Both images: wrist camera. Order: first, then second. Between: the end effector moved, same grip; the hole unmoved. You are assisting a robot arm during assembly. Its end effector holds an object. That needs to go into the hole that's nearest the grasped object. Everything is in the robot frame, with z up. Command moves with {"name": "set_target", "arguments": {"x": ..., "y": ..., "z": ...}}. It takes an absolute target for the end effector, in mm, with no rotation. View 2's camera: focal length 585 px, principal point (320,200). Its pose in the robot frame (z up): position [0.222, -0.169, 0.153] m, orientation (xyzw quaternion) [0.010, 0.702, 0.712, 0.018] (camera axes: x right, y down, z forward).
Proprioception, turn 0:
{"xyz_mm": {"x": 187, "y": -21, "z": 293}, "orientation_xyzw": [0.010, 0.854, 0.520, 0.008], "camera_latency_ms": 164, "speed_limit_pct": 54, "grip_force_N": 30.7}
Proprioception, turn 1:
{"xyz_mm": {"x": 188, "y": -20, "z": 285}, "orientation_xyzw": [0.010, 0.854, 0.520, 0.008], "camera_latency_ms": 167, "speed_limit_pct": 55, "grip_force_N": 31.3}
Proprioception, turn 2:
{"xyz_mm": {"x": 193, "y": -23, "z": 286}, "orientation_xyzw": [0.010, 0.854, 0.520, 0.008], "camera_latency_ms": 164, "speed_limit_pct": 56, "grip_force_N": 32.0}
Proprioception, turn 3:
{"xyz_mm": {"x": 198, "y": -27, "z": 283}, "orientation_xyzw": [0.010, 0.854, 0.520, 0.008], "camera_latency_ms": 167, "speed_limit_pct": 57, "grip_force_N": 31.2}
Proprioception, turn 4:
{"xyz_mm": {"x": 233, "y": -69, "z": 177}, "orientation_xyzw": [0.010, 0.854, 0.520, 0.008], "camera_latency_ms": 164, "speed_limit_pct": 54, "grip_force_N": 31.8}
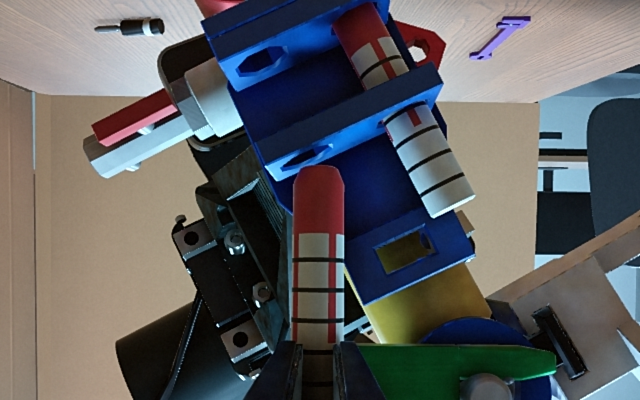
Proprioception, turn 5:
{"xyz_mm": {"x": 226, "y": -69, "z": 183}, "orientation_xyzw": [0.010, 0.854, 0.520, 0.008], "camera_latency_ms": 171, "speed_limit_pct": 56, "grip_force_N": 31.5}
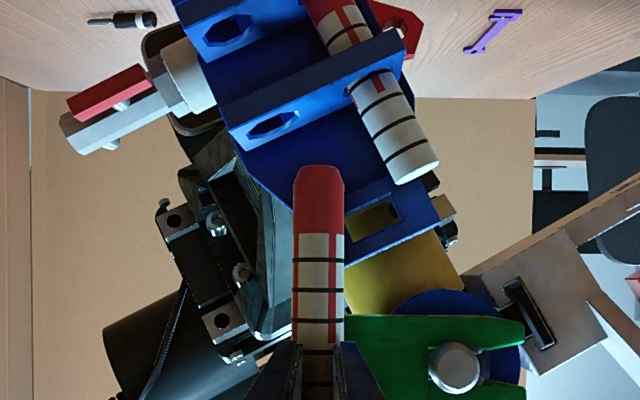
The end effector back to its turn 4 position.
{"name": "set_target", "arguments": {"x": 233, "y": -69, "z": 177}}
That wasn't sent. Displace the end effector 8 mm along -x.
{"name": "set_target", "arguments": {"x": 218, "y": -69, "z": 183}}
